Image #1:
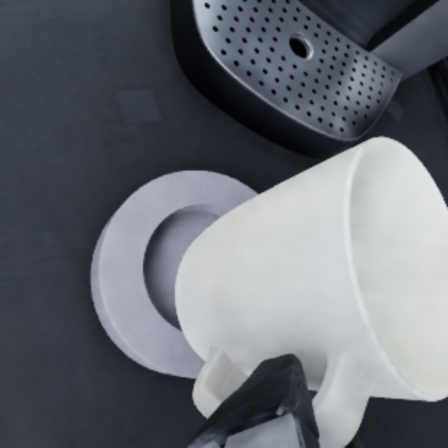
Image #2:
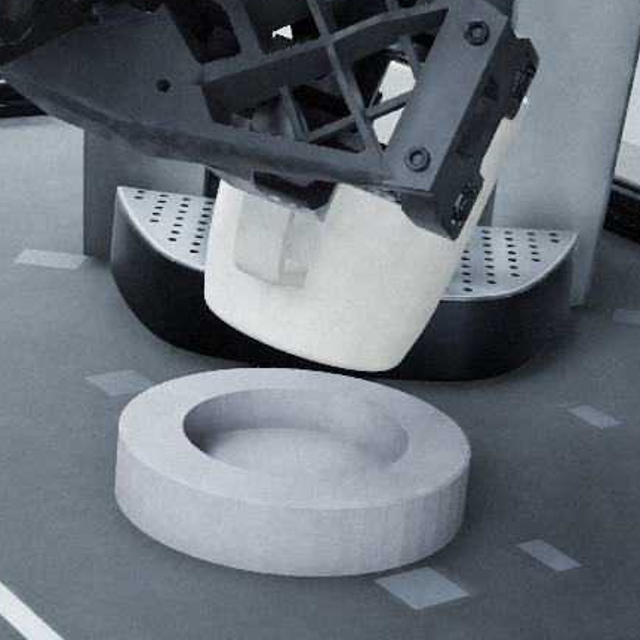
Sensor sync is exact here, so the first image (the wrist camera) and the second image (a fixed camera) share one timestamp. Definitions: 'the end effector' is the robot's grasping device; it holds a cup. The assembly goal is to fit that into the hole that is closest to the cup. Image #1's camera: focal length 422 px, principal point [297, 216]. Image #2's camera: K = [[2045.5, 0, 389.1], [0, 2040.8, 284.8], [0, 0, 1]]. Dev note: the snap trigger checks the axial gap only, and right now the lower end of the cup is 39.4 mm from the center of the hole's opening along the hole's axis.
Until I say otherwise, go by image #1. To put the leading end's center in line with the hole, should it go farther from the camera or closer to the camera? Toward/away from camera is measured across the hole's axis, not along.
farther
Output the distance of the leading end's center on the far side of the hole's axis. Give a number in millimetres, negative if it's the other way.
-12.0
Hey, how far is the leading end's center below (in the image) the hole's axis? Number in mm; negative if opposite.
15.7
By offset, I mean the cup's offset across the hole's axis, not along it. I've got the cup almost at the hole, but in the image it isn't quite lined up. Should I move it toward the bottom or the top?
top
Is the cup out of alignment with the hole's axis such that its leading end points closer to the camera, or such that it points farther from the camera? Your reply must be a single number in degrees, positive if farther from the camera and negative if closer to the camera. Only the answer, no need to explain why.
-15
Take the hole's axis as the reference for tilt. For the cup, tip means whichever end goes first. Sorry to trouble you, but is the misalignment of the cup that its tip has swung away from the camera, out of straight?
No
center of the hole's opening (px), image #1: [211, 268]
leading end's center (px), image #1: [232, 296]
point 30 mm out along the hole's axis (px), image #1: [237, 258]
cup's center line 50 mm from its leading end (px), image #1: [325, 278]
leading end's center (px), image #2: [300, 333]
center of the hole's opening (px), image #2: [296, 431]
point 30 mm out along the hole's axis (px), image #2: [304, 340]
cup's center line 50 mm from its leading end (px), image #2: [356, 174]
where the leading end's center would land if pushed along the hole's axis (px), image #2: [289, 456]
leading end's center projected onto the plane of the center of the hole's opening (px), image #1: [198, 303]
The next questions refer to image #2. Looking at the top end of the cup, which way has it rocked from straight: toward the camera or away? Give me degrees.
Away from the camera, 7°
